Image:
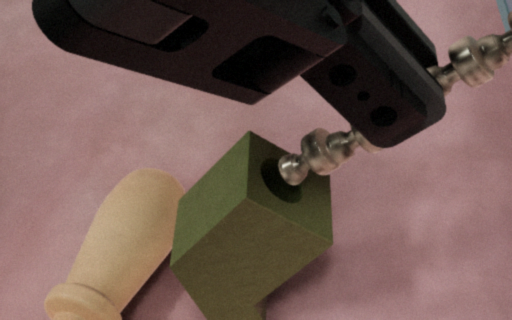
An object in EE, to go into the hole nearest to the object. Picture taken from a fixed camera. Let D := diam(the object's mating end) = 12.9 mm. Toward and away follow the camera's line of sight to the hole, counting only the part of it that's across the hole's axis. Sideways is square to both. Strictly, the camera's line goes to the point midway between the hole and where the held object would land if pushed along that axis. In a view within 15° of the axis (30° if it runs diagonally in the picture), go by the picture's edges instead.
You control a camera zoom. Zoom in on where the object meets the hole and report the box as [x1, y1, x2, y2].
[220, 50, 390, 220]
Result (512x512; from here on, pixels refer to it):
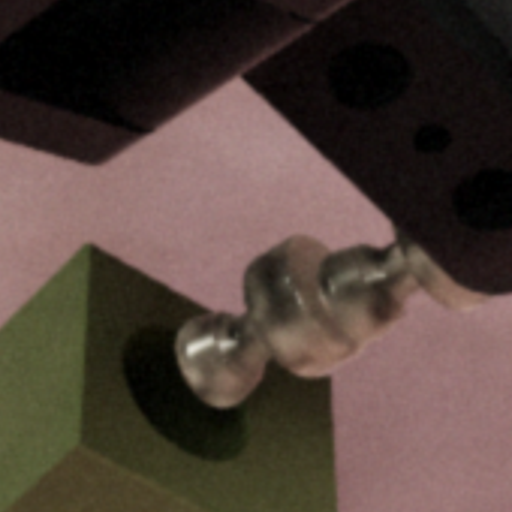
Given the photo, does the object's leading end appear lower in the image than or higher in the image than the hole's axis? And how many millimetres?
higher, 0.8 mm
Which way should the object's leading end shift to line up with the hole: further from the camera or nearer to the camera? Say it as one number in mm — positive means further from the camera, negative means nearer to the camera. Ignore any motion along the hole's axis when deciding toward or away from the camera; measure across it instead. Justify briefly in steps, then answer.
Leading end at (197, 371), hole at (187, 392)
Gap along the axis ≈ 1.5 mm
Pushed straight in, it lands at (188, 379)
Its miss has a component of 9.3 px further from the camera
Scale that way ≈ 5.88 px/mm
Offset = 9.3 / 5.88 = 1.6 mm
Answer: -1.6
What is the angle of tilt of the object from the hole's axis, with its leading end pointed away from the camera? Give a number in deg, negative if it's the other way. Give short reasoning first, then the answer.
If it were straight, the object would be seen about 56° from end-on
It's seen about 62° from end-on
Its back end leans 62 - 56 = 6° further from the camera, so its leading end points nearer to the camera
Answer: -6
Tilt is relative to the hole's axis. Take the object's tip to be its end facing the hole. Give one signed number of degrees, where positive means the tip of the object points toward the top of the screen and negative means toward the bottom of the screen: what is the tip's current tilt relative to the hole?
10
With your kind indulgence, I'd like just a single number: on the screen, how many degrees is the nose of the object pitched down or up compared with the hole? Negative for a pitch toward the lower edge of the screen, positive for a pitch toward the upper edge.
+10°
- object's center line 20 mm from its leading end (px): (361, 274)
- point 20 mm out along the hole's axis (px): (319, 273)
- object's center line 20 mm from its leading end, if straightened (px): (330, 251)
